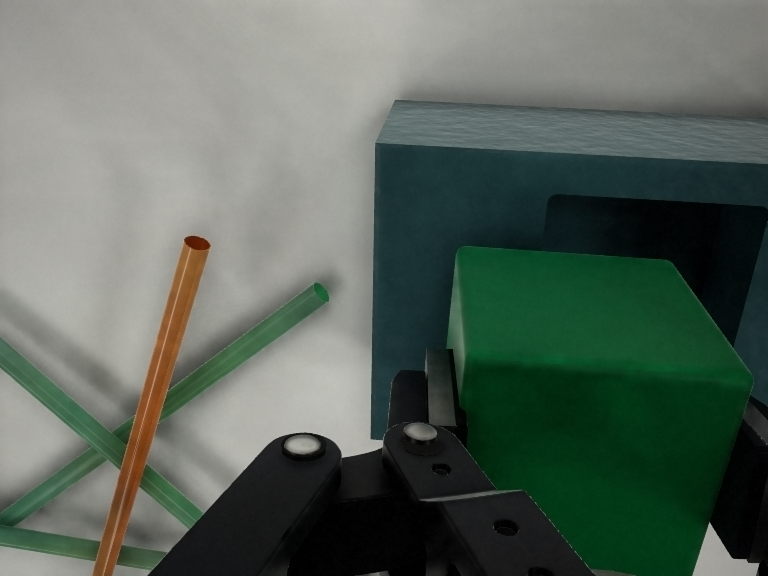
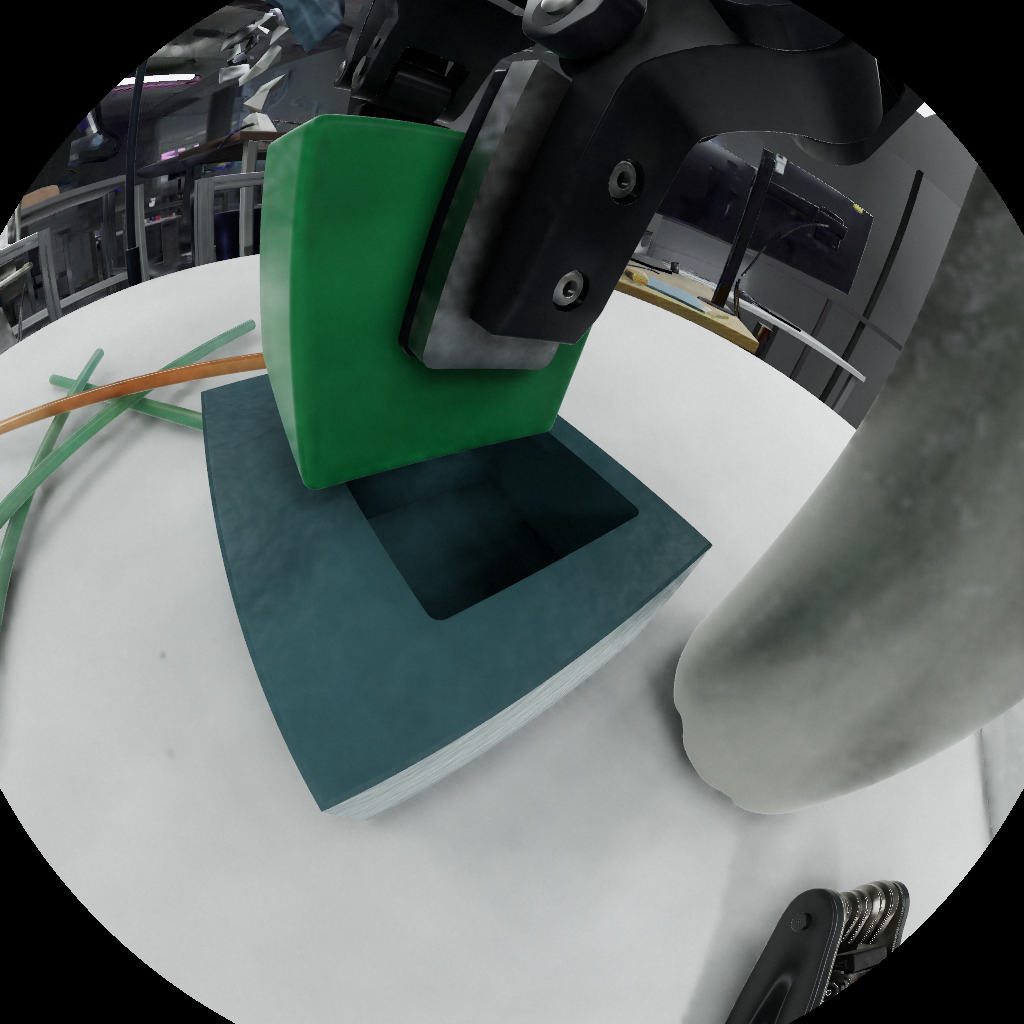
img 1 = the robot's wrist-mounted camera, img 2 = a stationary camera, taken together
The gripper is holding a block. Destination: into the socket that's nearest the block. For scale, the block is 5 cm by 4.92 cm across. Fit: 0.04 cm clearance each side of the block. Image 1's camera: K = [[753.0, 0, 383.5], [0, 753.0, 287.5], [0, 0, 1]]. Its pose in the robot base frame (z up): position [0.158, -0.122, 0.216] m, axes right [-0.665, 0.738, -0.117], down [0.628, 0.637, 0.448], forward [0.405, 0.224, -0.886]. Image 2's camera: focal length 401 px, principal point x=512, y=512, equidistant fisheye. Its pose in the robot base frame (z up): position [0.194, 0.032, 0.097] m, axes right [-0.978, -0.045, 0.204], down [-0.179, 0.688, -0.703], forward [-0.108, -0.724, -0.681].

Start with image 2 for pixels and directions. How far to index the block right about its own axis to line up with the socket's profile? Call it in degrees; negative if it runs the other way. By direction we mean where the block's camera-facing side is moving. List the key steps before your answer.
Across its leading end, its midline runs from x=277, y=411 to x=489, y=375
Matched to the socket, that would run from x=278, y=413 to x=488, y=373
So it's rolled about 2° left
Final answer: 2

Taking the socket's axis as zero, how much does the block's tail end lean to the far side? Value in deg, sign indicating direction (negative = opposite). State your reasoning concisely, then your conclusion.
Leading end at x=393, y=388
50 mm back along its center line: x=436, y=142
If it were straight, that would be at x=423, y=142
The difference has a component of 2.0 px to the near side
At about 0.89 px/mm, that's 2.0 / 0.89 = 2.2 mm
Its tail end leans asin(2.2 / 50) = 3° that way, so its leading end points to the far side
Final answer: -3

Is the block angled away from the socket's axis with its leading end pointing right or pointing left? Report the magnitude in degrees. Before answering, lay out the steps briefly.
Leading end at x=393, y=388
50 mm back along its center line: x=436, y=142
If it were straight, that would be at x=423, y=142
The difference has a component of 14.6 px right
At about 5.99 px/mm, that's 14.6 / 5.99 = 2.4 mm
Its tail end leans asin(2.4 / 50) = 3° that way, so its leading end points left
Final answer: Left, 3°

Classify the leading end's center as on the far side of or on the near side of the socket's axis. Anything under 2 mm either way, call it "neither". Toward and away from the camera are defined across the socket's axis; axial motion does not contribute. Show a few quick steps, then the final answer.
Image 2: leading end at x=393, y=388, socket at x=479, y=473
Image 1: leading end at x=548, y=344, socket at x=639, y=297
Let g be the gap along the axis, d the offset away from image 2's camera, and s the offset to the right in image 2
s ≈ -19.7 mm
In image 2 it looks 14.4 mm out along the axis: 0.78 g + 0.62 d + 0.1 s = 14.4
In image 1 it looks 3.4 mm out along the axis: 0.49 g - 0.76 d - 0.43 s = 3.4
Solving: g = 10.4 mm, d = 13.4 mm
Final answer: Far side
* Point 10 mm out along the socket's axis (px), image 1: x=647, y=317
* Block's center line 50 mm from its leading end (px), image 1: x=587, y=482
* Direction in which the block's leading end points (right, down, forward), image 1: [0.05, -0.44, 0.90]
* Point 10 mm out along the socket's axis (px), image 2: x=487, y=433
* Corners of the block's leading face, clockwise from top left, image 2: x=263, y=358, x=443, y=334, x=553, y=434, x=307, y=498
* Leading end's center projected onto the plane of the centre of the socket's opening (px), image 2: x=392, y=428
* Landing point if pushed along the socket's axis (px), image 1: x=545, y=323
